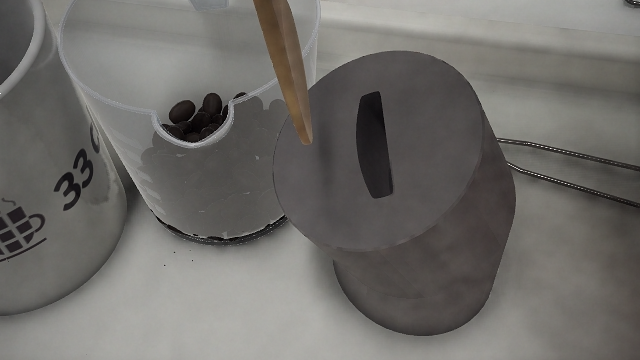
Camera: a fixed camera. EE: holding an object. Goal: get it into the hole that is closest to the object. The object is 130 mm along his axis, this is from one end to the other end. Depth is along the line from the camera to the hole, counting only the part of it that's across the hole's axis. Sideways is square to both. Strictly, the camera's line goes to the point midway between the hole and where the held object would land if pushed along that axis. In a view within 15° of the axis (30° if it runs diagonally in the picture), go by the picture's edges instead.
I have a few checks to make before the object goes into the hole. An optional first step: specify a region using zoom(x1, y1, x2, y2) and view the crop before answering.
zoom(90, 0, 440, 350)
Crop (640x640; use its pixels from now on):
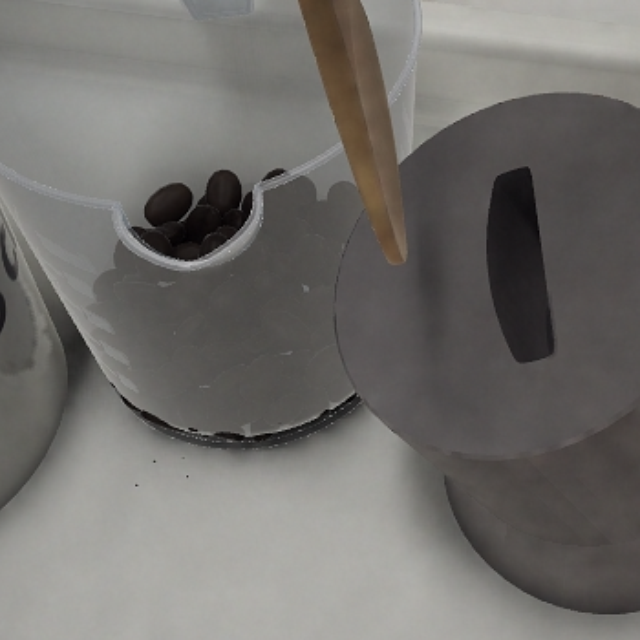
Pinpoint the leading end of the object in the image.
[394, 206]
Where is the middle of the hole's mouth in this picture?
[515, 263]
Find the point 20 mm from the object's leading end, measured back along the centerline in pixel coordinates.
[368, 132]
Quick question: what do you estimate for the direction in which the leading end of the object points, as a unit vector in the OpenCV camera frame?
[0.15, 0.38, 0.91]
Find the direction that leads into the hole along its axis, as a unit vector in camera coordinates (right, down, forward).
[0.41, 0.42, 0.81]
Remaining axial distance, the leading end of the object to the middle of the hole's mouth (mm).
27.5 mm
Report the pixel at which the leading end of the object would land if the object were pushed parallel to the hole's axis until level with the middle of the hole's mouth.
[468, 293]
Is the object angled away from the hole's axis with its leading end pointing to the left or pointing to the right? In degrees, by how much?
left, 11°
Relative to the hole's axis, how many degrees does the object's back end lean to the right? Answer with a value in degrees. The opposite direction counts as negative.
+11
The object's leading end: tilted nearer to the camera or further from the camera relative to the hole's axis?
further
